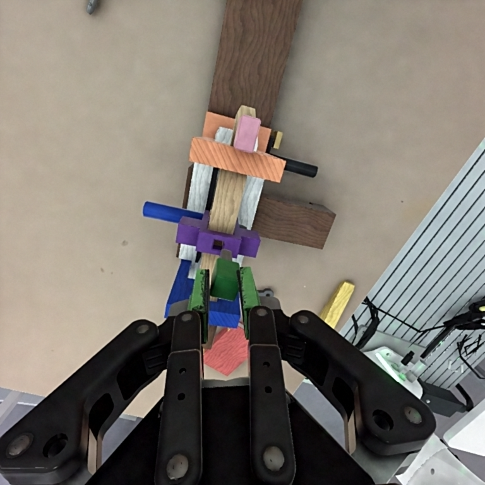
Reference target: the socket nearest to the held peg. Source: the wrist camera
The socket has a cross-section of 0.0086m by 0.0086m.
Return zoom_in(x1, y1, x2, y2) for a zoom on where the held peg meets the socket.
zoom_in(160, 210, 260, 310)
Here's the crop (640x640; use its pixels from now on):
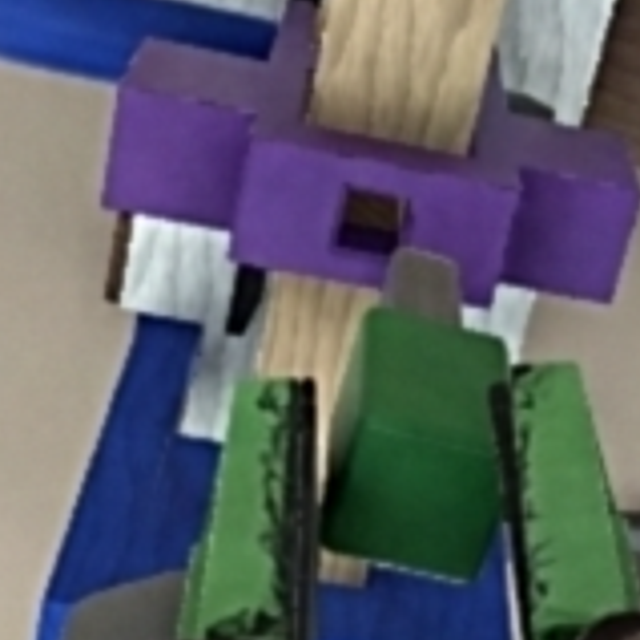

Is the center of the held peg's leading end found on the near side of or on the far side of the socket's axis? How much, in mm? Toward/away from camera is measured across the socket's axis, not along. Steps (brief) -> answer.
Leading end at (417, 269), socket at (373, 226)
Gap along the axis ≈ 16.9 mm
Pushed straight in, it lands at (417, 214)
Its miss has a component of 12.8 px to the near side
Scale that way ≈ 7.03 px/mm
Offset = 12.8 / 7.03 = 1.8 mm
Final answer: near side, 1.8 mm

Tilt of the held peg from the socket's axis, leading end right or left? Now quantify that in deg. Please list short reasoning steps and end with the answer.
Leading end at (417, 269)
50 mm back along its center line: (420, 495)
If it were straight, that would be at (418, 499)
The difference has a component of 1.8 px right
At about 10.77 px/mm, that's 1.8 / 10.77 = 0.2 mm
Its tail end leans asin(0.2 / 50) = 0° that way
Final answer: 0 degrees

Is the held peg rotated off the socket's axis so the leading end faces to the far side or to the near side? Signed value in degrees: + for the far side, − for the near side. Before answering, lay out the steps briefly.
If it were straight, the held peg would be seen about 25° from end-on
It's seen about 25° from end-on
Its tail end leans 25 - 25 = 0°
Final answer: 0

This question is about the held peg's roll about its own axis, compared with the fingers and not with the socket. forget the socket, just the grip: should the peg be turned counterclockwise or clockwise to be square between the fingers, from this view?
counterclockwise

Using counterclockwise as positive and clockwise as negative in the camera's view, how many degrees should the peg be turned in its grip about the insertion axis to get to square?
+17°
